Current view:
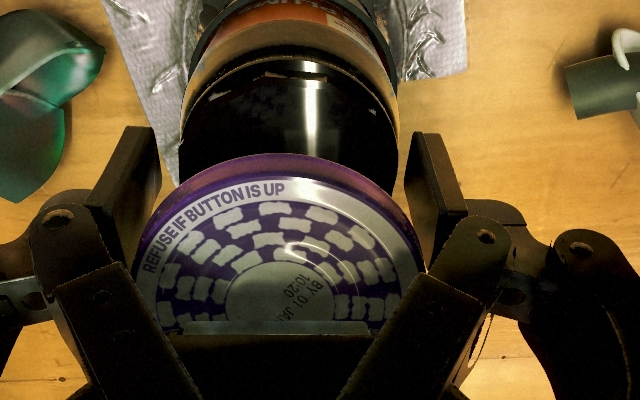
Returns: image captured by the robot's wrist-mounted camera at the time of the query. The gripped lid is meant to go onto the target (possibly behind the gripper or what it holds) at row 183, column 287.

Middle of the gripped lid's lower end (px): (281, 286)
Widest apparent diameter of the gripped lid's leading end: 289 px
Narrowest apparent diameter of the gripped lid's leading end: 239 px
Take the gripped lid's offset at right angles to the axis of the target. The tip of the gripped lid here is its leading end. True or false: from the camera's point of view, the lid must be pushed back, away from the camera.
False
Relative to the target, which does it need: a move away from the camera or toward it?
toward
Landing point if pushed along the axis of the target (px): (284, 220)
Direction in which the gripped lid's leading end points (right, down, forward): [-0.03, -0.43, 0.90]
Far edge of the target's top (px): (283, 270)
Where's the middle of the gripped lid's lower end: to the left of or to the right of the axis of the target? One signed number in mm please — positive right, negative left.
-0.2
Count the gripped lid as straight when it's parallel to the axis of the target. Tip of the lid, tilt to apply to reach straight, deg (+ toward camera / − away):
4°
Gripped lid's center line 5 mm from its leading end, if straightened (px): (280, 300)
